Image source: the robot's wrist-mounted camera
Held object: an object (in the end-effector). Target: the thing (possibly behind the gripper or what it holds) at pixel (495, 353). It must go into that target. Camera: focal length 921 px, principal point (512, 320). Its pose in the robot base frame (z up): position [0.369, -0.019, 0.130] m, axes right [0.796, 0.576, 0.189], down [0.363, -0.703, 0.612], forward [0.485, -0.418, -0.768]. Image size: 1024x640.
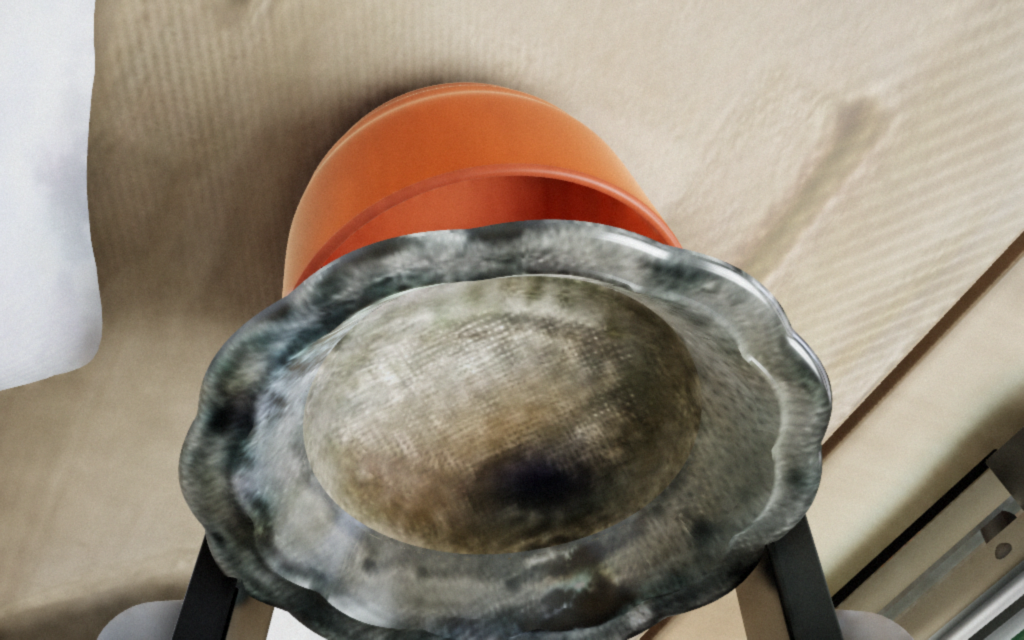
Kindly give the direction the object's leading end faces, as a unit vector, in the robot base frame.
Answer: [0.09, 0.07, -0.99]

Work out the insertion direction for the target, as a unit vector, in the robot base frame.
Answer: [0.00, 0.00, -1.00]

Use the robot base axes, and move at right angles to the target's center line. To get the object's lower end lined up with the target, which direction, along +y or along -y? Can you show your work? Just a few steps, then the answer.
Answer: Move right ≈ -0.2 mm, along [0.68, 0.73, 0.00]
Move to the far side ≈ 6.6 mm, along [0.73, -0.68, 0.00]
y: -0.2 × 0.73 + 6.6 × -0.68 = -4.6 mm
Final answer: -y

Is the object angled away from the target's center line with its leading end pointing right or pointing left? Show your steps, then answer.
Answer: Leading end at (497, 357)
20 mm back along its center line: (506, 445)
If it were straight, that would be at (521, 443)
The difference has a component of 15.4 px left
At about 6.74 px/mm, that's 15.4 / 6.74 = 2.3 mm
Its tail end leans asin(2.3 / 20) = 7° that way, so its leading end points right
Final answer: right

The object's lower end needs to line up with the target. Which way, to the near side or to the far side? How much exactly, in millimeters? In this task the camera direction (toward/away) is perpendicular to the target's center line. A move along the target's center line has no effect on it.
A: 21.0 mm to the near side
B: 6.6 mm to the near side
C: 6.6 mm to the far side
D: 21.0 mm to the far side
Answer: C

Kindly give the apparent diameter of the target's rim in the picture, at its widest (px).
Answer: 403

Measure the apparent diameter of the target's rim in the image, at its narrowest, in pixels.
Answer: 304

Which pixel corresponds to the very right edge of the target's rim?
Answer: (688, 300)

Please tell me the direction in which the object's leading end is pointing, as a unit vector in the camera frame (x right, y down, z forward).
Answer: [-0.08, -0.63, 0.77]

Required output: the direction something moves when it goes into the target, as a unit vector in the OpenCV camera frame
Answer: [-0.19, -0.61, 0.77]

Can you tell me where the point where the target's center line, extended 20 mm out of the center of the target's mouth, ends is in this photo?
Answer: (517, 433)

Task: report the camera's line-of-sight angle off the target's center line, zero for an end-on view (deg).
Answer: 42

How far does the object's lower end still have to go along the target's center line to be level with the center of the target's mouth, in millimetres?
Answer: 8.4 mm

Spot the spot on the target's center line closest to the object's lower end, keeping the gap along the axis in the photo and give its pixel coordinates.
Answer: (504, 385)

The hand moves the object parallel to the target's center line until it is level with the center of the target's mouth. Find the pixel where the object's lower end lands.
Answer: (488, 325)
